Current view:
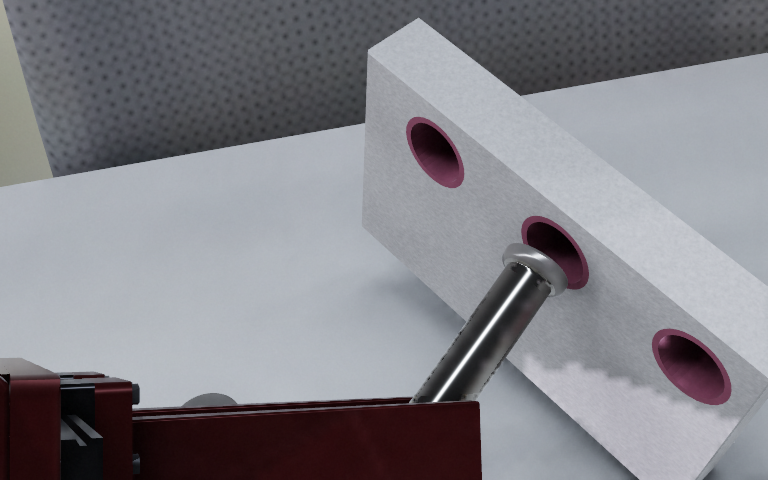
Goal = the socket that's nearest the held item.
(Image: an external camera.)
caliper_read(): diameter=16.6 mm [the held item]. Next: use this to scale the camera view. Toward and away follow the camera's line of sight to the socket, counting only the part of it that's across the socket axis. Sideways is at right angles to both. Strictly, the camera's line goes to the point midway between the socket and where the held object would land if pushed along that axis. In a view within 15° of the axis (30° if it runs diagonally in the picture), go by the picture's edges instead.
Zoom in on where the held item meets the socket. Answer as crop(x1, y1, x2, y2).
crop(400, 150, 660, 410)
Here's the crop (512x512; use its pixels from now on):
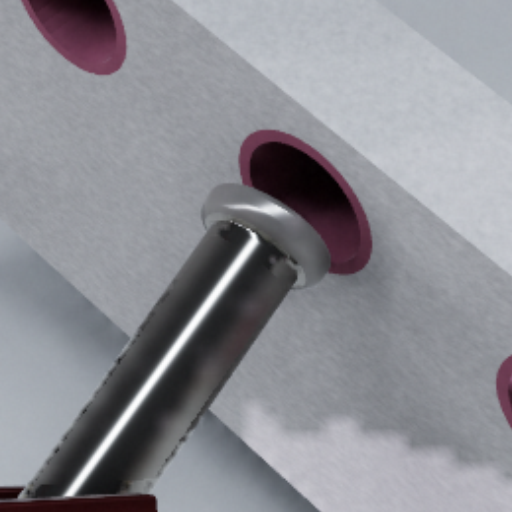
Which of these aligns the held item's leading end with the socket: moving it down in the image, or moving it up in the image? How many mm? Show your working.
Leading end at [273, 225], socket at [303, 202]
Gap along the axis ≈ 5.0 mm
Pushed straight in, it lands at [301, 201]
Its miss has a component of 2.4 px up in the image
Scale that way ≈ 8.48 px/mm
Offset = 2.4 / 8.48 = 0.3 mm
So: down, 0.3 mm
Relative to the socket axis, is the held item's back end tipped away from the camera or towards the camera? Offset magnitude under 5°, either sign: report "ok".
away
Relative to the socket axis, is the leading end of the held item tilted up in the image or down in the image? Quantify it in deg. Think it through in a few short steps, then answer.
Leading end at [273, 225]
30 mm back along its center line: [131, 427]
If it were straight, that would be at [93, 373]
The difference has a component of 66.7 px down in the image
At about 8.96 px/mm, that's 66.7 / 8.96 = 7.4 mm
Its back end leans asin(7.4 / 30) = 14° that way, so its leading end points up in the image
So: up, 14°
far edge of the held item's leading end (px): [251, 239]
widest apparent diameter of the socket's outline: 146 px
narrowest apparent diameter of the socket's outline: 75 px
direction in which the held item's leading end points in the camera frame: [0.58, -0.76, 0.30]
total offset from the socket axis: 0.3 mm
